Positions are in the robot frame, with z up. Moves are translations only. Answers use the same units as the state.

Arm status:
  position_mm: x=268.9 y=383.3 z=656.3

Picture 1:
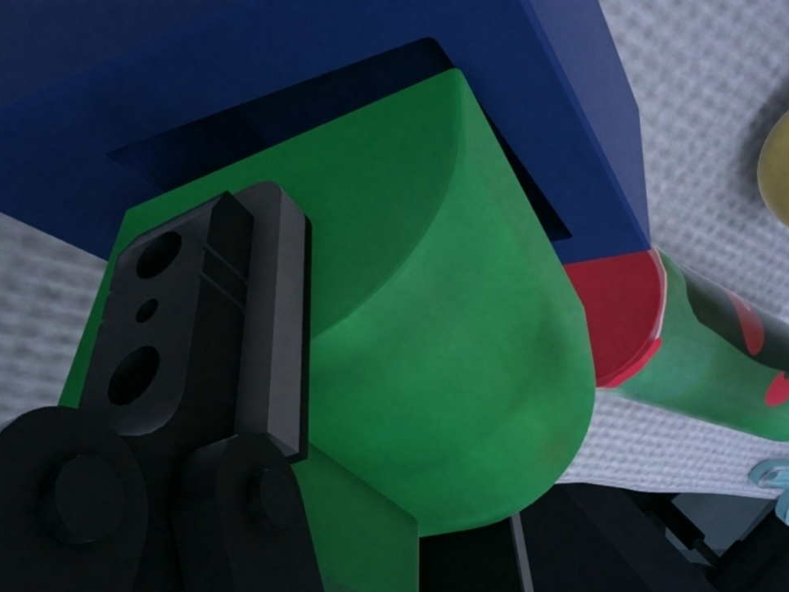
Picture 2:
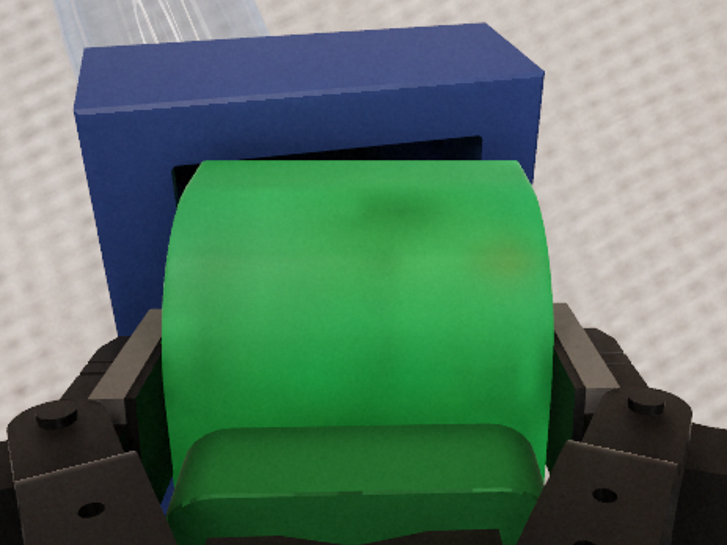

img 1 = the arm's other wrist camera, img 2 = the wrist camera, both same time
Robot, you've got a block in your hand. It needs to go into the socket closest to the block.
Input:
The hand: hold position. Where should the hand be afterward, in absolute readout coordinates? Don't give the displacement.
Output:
x=268.9 y=383.3 z=656.3
